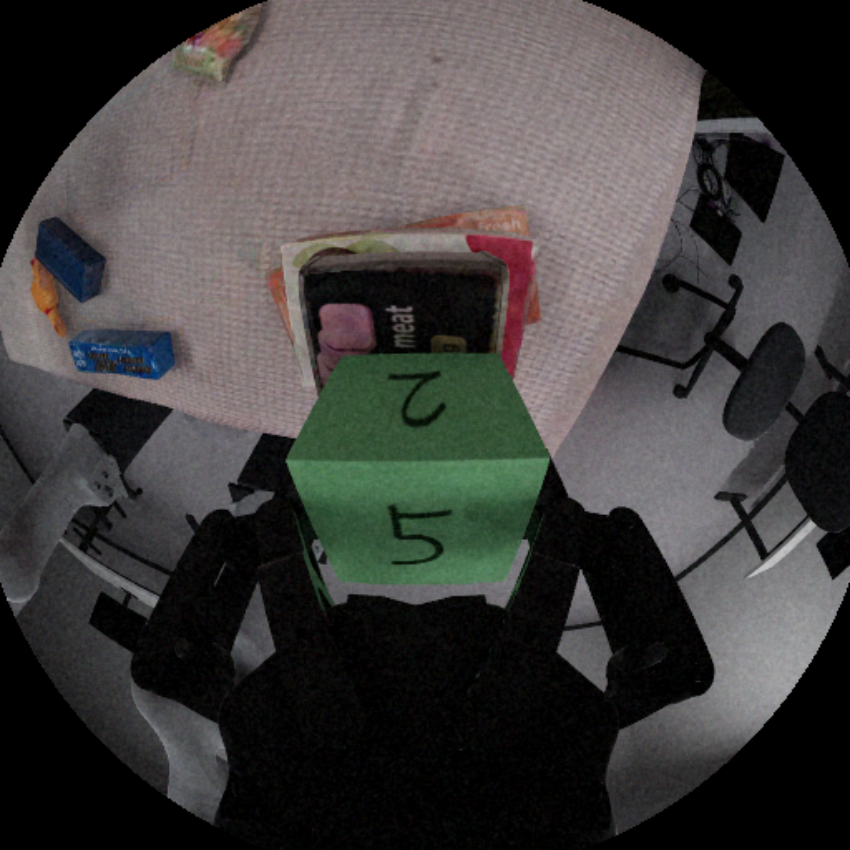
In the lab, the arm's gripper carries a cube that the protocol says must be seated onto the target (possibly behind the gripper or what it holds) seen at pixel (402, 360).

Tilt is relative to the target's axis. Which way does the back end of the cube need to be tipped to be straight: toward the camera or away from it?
The back end needs to be tipped away from the camera.
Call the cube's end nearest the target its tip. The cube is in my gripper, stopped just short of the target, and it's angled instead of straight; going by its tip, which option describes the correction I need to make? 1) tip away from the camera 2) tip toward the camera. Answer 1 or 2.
2
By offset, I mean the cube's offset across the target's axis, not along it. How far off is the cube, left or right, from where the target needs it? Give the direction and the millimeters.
11.0 mm right
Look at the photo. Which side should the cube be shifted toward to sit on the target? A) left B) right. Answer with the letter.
A
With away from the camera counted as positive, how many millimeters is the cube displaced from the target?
27.4 mm
